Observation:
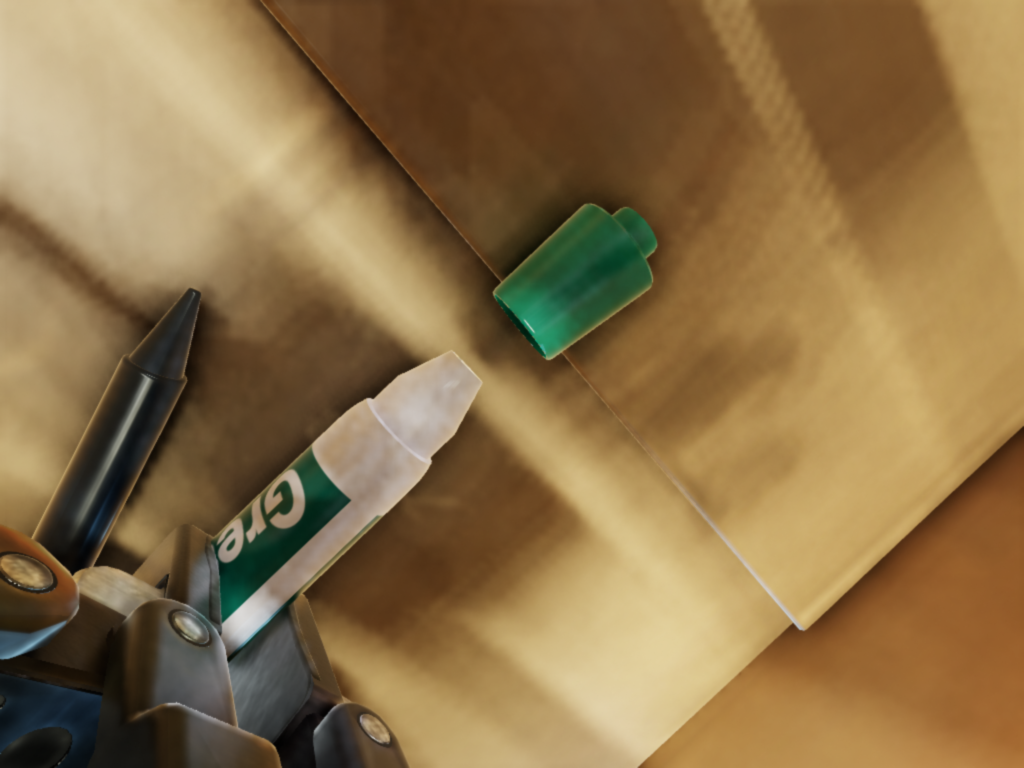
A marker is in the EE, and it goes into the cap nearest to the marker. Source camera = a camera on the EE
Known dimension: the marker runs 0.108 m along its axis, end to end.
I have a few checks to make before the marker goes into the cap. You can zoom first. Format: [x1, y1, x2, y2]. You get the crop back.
[220, 100, 660, 540]
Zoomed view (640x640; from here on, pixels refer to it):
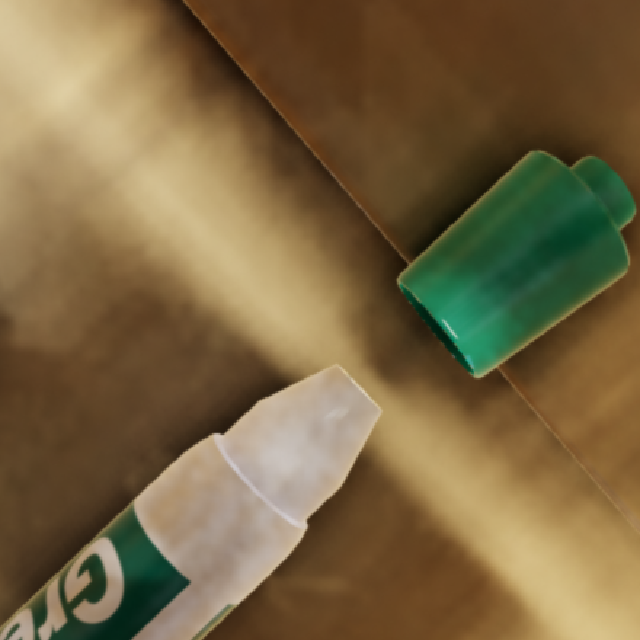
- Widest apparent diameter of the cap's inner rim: 118 px
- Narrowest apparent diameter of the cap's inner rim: 10 px
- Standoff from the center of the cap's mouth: 12.0 mm
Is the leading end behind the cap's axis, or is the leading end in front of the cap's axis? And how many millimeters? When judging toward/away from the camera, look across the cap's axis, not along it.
Unclear from this view: somewhere between 9.0 mm in front and 1.0 mm behind. I'd look again from closer, or from another side.
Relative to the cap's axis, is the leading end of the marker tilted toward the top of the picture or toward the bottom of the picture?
Up
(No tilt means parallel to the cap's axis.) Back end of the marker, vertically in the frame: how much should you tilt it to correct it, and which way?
4°, up
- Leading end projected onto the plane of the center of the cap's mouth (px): (434, 325)
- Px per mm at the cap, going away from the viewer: 0.7
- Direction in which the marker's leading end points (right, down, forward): [0.72, -0.69, 0.00]
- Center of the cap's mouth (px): (437, 329)
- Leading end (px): (359, 387)
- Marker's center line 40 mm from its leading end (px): (122, 613)
